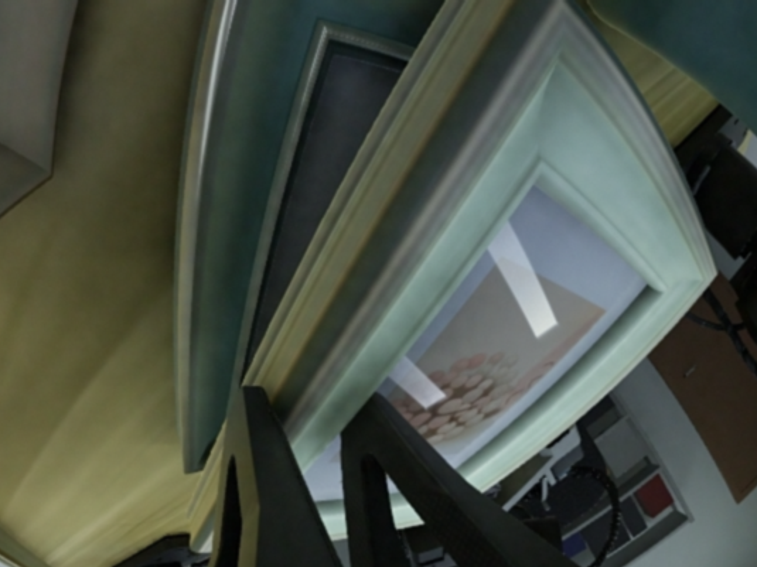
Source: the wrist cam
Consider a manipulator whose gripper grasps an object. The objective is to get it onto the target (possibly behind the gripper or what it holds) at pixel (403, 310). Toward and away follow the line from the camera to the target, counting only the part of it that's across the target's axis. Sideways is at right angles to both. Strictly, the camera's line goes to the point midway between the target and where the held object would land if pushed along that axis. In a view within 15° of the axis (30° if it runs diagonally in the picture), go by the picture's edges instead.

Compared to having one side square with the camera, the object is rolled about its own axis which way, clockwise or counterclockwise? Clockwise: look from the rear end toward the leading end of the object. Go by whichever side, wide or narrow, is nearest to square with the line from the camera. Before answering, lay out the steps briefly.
Across its leading end, its midline runs from (328, 504) to (641, 154)
Square to the camera, that would run from (231, 496) to (656, 257)
So it's rolled about 35° counterclockwise
So: Counterclockwise
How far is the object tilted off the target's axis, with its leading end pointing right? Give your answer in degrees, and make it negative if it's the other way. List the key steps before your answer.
Leading end at (450, 388)
20 mm back along its center line: (476, 437)
If it were straight, that would be at (480, 437)
The difference has a component of 4.1 px left
At about 3.09 px/mm, that's 4.1 / 3.09 = 1.3 mm
Its rear end leans asin(1.3 / 20) = 4° that way, so its leading end points right
So: +4
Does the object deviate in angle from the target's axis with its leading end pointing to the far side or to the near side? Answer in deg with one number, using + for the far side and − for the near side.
+11
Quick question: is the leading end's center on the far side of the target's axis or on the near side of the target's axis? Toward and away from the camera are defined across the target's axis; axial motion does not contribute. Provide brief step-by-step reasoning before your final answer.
Leading end at (450, 388), target at (403, 310)
Gap along the axis ≈ 26.2 mm
Pushed straight on, it lands at (412, 331)
Its miss has a component of 22.9 px to the far side
Scale that way ≈ 1.31 px/mm
Offset = 22.9 / 1.31 = 17.5 mm
So: Far side
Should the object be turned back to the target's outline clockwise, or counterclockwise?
counterclockwise
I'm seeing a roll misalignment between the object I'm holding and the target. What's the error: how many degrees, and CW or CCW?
11° CW
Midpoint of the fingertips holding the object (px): (306, 401)
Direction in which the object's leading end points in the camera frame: [-0.26, -0.72, 0.65]
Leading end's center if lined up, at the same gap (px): (445, 373)
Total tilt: 11 deg
